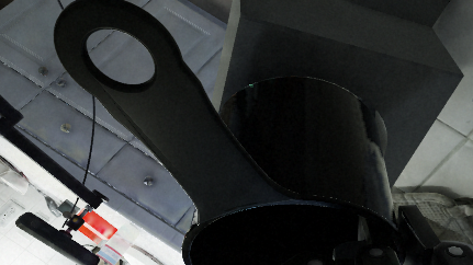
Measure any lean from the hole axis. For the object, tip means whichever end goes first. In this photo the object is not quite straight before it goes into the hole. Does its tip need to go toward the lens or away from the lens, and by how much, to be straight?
Away from the lens, 6°
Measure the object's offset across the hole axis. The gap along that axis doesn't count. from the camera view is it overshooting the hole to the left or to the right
to the left
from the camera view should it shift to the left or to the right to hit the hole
to the right
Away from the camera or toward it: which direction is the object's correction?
Away from the camera.
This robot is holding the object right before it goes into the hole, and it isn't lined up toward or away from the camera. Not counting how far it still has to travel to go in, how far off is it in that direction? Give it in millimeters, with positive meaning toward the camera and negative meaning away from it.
+25.3 mm
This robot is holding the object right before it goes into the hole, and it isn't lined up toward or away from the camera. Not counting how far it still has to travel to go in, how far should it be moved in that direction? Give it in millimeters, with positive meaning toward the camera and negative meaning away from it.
-25.3 mm
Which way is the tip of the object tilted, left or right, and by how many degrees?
Right, 7 degrees
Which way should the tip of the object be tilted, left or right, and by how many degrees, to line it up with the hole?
Left, 7 degrees
